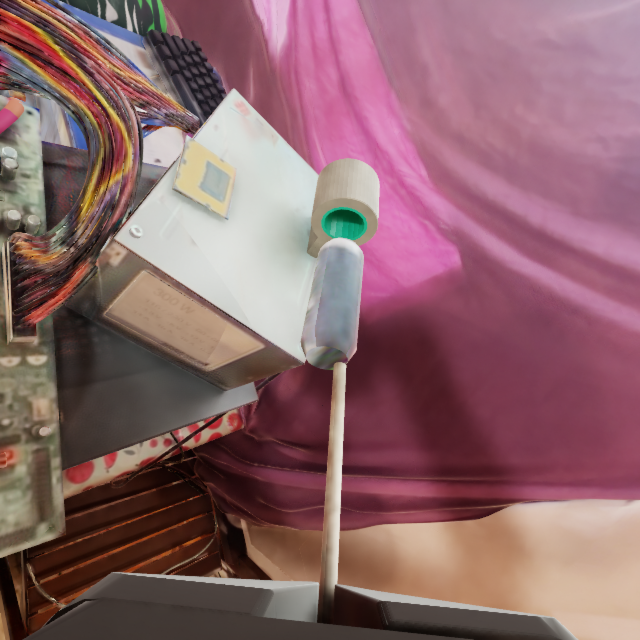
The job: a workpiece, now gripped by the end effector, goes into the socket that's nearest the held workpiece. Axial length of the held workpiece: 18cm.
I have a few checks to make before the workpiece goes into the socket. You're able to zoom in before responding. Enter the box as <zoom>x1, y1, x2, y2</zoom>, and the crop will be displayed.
<zoom>240, 120, 580, 460</zoom>
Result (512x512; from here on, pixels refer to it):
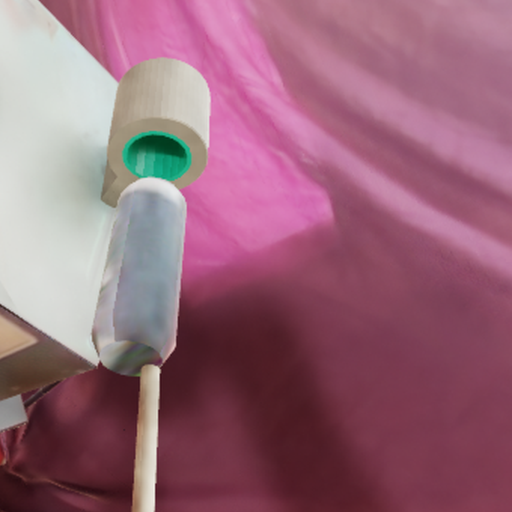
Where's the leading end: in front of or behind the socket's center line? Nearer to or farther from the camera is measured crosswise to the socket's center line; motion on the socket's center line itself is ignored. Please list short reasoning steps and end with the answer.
Leading end at (153, 197), socket at (156, 158)
Gap along the axis ≈ 34.0 mm
Pushed straight in, it lands at (160, 126)
Its miss has a component of 32.0 px toward the viewer
Scale that way ≈ 2.09 px/mm
Offset = 32.0 / 2.09 = 15.3 mm
So: In front
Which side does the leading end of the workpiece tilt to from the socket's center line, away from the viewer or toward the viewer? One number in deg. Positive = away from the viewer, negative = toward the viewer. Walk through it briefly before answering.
Leading end at (153, 197)
50 mm back along its center line: (140, 319)
If it were straight, that would be at (140, 332)
The difference has a component of 12.1 px toward the viewer
At about 1.79 px/mm, that's 12.1 / 1.79 = 6.8 mm
Its back end leans asin(6.8 / 50) = 8° that way, so its leading end points away from the viewer
So: 8
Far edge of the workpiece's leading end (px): (151, 219)
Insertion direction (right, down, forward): [0.10, -0.85, 0.52]
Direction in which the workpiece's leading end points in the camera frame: [0.11, -0.77, 0.63]
